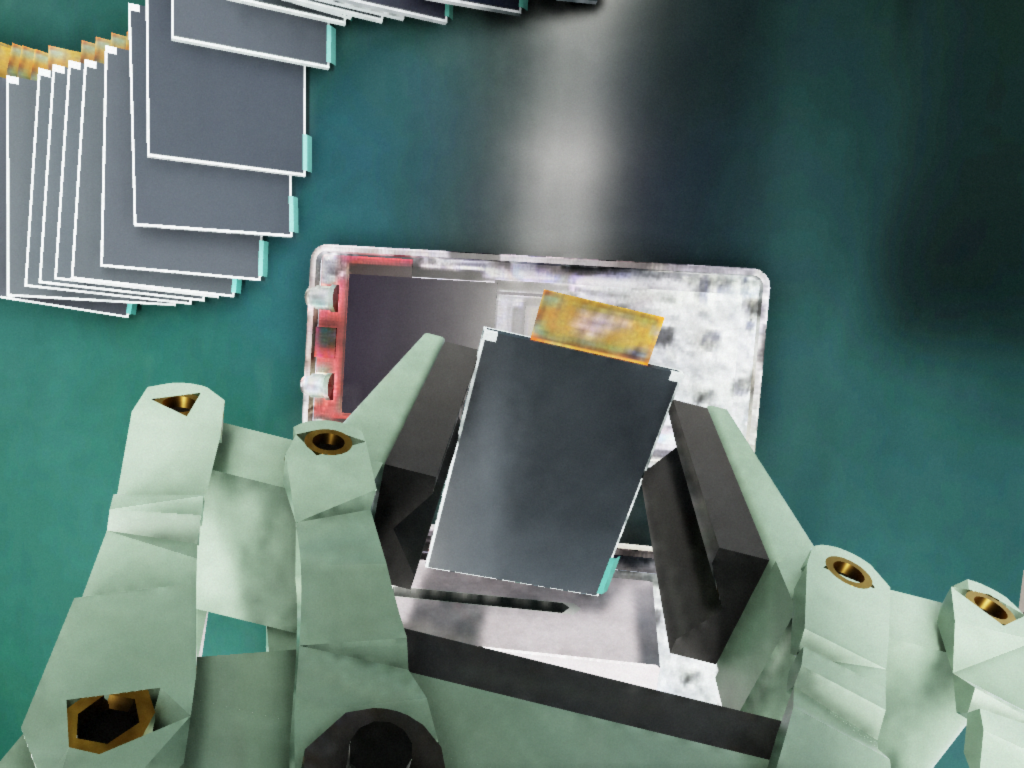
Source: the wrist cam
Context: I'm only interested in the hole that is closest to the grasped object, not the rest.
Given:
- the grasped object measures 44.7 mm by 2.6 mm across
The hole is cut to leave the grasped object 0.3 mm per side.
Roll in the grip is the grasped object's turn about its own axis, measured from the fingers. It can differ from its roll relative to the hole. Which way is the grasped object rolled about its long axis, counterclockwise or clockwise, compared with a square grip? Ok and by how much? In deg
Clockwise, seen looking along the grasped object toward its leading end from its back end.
7° counterclockwise

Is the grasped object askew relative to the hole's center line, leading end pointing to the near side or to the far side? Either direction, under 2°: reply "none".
Near side

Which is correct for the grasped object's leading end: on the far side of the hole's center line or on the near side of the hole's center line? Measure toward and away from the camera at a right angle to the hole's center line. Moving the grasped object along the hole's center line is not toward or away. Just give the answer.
Near side

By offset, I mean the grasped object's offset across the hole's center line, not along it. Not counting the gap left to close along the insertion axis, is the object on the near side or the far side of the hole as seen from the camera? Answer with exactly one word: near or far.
near

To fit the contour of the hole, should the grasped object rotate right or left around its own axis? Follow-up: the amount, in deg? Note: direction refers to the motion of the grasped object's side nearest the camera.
9° left

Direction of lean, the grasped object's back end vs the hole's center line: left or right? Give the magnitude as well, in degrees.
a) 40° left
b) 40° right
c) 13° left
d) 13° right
d

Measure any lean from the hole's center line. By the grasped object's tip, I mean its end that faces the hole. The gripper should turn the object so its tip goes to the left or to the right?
So the tip goes to the right.
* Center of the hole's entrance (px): x=479, y=599
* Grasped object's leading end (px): x=516, y=581
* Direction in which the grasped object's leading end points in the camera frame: [-0.23, 0.89, 0.39]
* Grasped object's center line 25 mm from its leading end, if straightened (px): x=518, y=498
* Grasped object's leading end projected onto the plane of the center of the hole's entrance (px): x=516, y=613
